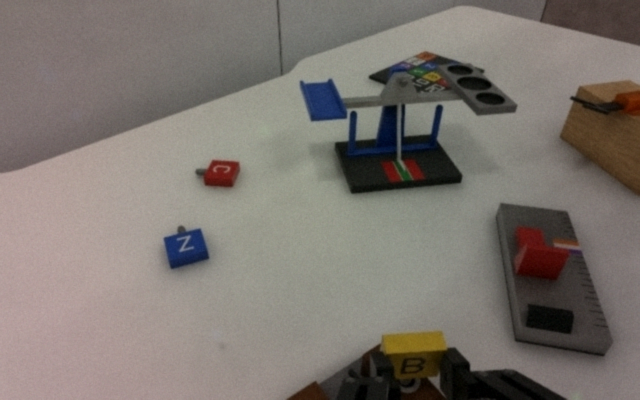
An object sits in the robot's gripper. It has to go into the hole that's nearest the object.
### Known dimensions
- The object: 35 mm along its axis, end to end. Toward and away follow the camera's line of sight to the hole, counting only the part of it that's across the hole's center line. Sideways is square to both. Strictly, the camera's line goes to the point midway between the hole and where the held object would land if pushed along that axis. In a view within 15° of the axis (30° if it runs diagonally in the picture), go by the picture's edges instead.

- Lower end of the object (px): (404, 380)
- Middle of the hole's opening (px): (405, 378)
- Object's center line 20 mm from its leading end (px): (409, 359)
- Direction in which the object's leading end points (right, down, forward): [0.01, 0.74, 0.68]
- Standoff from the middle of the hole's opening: 1 mm
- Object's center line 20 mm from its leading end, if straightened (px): (410, 356)
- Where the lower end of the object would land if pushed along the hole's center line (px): (404, 381)
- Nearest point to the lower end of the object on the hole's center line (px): (406, 377)
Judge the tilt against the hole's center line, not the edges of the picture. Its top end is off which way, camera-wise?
Toward the camera.
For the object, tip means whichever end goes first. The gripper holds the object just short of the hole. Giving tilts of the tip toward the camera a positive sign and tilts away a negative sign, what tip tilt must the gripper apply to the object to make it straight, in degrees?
+4.1°
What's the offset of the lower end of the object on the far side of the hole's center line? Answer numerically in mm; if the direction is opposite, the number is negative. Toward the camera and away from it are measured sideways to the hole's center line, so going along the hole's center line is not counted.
-2
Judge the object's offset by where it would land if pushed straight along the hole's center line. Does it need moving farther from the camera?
Yes.
